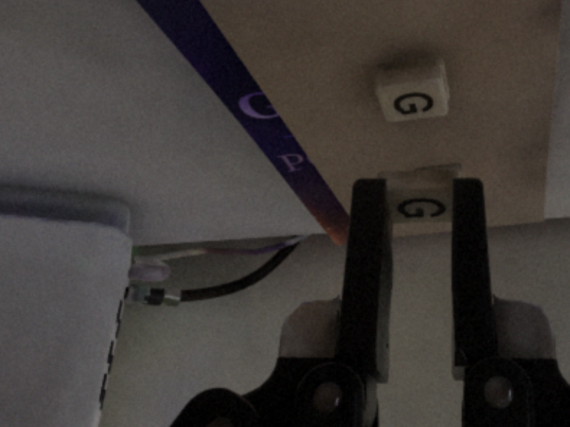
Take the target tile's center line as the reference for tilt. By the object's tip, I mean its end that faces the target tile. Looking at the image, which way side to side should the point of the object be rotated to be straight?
Left

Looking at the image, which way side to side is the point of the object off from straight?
Right

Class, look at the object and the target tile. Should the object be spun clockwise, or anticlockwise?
anticlockwise

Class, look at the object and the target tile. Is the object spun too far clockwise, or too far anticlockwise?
clockwise

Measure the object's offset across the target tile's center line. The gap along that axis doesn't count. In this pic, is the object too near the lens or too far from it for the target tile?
Too near

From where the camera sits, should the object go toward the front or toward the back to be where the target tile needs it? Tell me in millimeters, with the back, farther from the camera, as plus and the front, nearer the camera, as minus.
+9.9 mm
